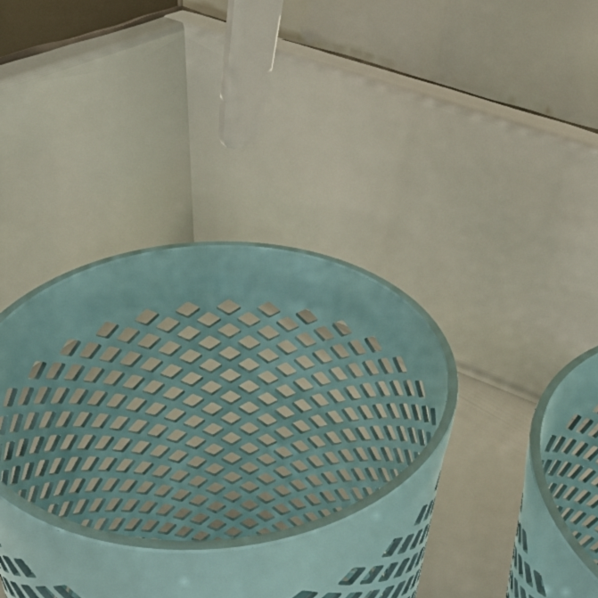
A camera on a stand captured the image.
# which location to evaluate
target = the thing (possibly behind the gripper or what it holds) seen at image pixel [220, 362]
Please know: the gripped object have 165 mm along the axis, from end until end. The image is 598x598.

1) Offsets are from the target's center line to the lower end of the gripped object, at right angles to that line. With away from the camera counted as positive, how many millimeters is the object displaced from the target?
37 mm
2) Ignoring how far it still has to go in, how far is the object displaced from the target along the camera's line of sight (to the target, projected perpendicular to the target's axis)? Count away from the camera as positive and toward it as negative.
+37 mm
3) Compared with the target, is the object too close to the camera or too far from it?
Too far
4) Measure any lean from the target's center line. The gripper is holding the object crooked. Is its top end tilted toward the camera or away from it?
toward
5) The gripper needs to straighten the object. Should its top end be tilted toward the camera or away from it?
away
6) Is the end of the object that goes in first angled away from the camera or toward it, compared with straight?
away
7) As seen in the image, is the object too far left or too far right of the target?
Too far right
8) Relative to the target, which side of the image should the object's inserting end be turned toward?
Right
